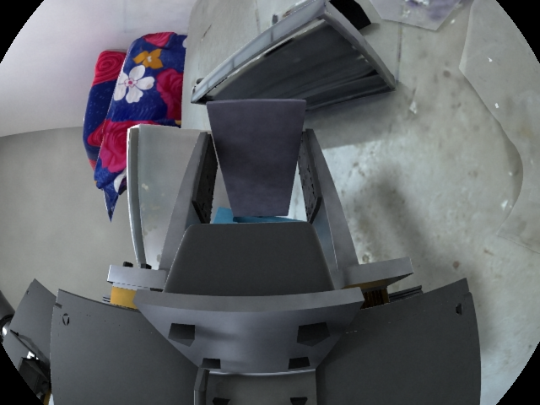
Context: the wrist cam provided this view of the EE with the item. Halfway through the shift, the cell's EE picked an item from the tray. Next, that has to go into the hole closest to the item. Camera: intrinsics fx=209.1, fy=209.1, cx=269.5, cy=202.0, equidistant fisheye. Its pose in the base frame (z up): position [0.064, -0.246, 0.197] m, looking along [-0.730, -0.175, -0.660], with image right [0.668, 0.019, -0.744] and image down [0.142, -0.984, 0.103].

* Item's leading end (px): x=260, y=215
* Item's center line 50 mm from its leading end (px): x=258, y=177
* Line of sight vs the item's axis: 29°
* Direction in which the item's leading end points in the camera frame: [-0.02, 0.54, 0.84]
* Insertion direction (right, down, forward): [-0.01, 0.53, 0.85]
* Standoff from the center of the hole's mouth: 3.1 mm
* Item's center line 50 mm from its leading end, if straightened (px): x=258, y=178
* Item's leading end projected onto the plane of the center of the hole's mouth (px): x=260, y=217

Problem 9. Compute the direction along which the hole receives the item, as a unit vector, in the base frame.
[-0.55, -0.67, -0.49]

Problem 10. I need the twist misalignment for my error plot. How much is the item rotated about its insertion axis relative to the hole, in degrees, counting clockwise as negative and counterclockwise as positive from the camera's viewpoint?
12°

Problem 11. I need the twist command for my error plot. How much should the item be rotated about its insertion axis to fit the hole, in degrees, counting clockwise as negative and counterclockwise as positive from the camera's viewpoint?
-12°

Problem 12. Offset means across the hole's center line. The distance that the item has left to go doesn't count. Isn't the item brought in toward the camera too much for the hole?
No

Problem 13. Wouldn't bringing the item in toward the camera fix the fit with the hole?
Yes

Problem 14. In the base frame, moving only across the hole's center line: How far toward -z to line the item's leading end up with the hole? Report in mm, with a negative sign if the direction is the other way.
-0.7

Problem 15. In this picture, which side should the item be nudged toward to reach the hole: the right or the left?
It should be nudged toward the right.

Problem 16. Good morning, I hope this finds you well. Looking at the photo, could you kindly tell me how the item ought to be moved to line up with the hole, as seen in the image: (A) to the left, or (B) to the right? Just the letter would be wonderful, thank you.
B

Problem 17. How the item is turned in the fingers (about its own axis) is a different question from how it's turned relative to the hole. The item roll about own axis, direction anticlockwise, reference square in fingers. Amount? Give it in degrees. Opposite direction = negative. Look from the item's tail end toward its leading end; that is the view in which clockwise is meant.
-1

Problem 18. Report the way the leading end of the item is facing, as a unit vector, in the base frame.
[-0.55, -0.68, -0.49]
